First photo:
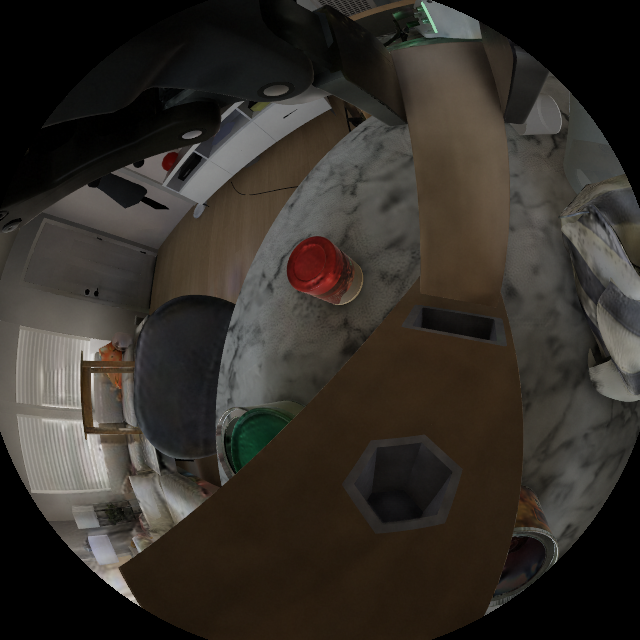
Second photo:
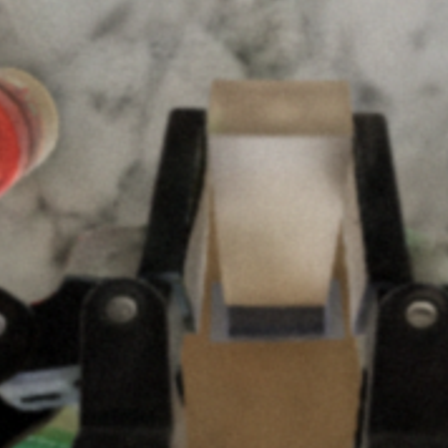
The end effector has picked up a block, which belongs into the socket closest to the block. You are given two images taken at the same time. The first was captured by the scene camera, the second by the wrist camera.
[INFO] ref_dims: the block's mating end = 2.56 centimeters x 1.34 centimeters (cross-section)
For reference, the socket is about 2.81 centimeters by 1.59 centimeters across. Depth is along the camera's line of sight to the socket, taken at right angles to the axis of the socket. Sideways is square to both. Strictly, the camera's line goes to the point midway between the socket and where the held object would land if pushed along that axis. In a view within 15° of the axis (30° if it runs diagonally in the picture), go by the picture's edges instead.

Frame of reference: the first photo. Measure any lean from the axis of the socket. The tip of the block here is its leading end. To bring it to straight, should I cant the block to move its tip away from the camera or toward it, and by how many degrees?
Tip toward the camera, 8°
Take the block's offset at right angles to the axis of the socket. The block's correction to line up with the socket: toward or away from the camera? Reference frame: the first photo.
Toward
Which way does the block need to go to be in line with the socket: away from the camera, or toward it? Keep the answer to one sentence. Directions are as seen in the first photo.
It needs to go toward the camera.
